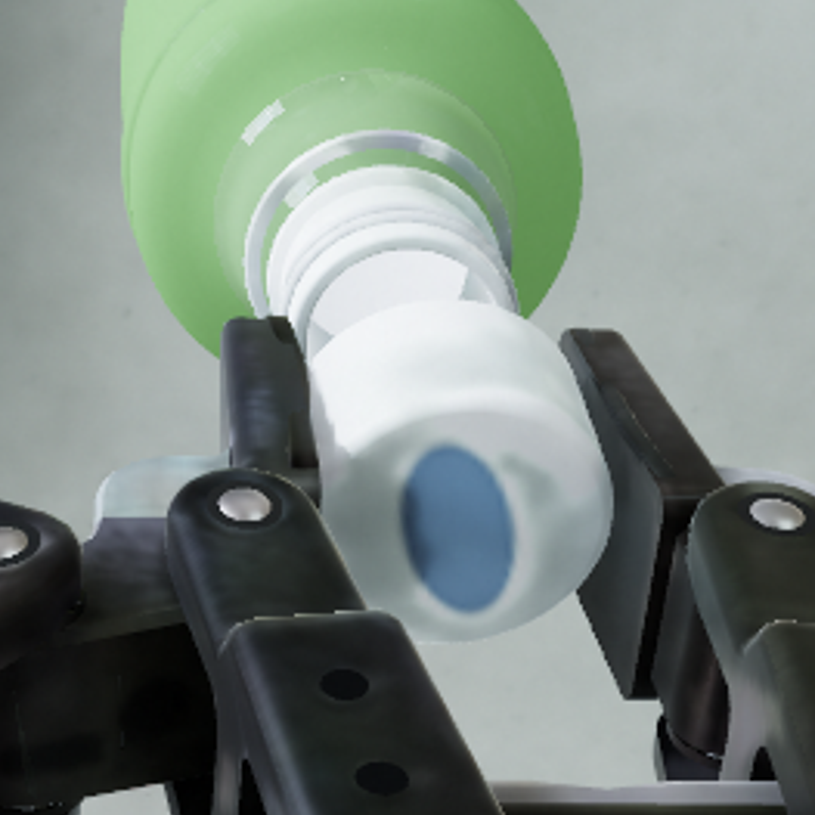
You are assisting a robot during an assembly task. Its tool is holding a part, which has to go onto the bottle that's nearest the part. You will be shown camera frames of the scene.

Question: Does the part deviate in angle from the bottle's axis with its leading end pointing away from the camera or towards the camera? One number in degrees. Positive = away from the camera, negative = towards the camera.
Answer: -7
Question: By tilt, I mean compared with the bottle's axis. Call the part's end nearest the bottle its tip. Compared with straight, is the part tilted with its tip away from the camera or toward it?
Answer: It's tilted with its tip toward the camera.
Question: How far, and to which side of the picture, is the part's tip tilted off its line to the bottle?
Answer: 2° to the right
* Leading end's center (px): (432, 426)
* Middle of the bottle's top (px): (404, 342)
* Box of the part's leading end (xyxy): [285, 298, 579, 542]
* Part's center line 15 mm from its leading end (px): (455, 518)
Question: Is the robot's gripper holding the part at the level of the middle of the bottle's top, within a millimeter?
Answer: No
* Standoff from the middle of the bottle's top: 21 mm
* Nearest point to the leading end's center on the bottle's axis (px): (432, 427)
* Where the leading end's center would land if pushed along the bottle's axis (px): (404, 341)
